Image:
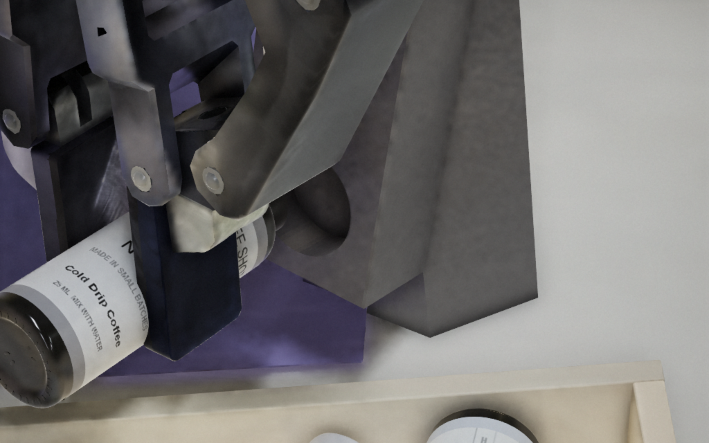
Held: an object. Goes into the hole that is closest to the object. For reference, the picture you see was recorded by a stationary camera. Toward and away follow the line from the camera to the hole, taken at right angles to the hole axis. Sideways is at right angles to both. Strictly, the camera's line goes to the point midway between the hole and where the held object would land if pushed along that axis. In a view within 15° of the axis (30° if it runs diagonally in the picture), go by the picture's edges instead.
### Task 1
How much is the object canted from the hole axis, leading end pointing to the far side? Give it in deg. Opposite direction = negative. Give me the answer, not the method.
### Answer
-7
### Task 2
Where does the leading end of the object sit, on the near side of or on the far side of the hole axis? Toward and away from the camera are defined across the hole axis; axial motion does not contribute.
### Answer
Far side
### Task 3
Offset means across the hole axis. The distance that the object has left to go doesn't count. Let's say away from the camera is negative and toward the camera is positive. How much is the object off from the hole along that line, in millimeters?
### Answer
-3 mm
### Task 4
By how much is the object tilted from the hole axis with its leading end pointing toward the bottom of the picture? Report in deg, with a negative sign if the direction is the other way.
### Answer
-5
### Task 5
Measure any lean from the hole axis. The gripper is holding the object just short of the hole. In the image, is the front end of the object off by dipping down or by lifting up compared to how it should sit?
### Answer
up
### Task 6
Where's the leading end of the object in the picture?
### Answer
(258, 197)
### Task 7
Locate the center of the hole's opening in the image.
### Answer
(304, 202)
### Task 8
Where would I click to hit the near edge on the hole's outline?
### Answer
(342, 182)
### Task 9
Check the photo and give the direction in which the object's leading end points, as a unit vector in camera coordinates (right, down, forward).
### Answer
[0.62, -0.44, 0.65]
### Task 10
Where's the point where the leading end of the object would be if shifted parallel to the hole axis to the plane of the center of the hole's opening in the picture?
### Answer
(283, 184)
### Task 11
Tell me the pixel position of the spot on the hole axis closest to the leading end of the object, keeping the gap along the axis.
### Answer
(279, 215)
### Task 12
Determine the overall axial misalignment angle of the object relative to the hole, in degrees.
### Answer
8°
